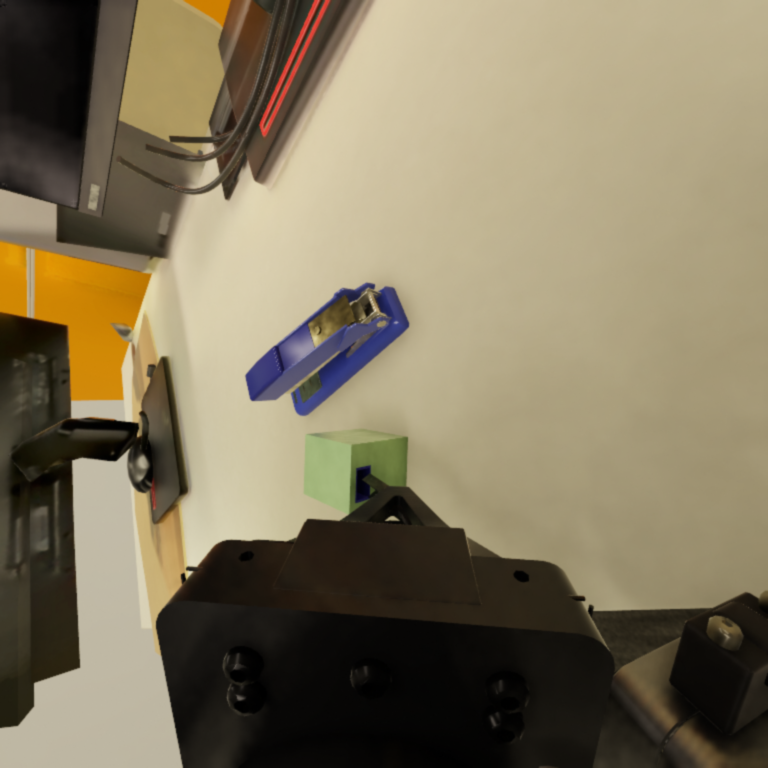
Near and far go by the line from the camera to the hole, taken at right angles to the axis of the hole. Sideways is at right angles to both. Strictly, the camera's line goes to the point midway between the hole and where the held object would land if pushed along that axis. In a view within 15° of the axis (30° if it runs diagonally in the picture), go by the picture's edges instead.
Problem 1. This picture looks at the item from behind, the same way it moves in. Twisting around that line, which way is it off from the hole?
Counterclockwise.
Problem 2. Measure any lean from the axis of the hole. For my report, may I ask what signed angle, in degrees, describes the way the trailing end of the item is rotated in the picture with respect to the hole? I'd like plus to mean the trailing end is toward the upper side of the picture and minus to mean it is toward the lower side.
-11°
